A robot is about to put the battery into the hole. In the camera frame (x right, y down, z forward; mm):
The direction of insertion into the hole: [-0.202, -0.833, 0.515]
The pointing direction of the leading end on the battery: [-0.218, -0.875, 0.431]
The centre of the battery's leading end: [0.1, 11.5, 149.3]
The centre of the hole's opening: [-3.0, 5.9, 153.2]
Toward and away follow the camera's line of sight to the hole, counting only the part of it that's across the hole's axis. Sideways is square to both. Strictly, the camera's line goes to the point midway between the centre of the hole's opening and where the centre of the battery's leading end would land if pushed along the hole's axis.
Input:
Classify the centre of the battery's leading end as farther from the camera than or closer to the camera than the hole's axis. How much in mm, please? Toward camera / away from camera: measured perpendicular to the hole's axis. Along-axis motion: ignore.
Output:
0 mm
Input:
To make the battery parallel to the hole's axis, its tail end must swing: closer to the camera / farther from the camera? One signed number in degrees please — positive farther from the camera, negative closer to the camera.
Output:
-5
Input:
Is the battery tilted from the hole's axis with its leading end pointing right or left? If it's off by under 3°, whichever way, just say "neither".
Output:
neither
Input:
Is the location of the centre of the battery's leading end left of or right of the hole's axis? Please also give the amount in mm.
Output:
2 mm right
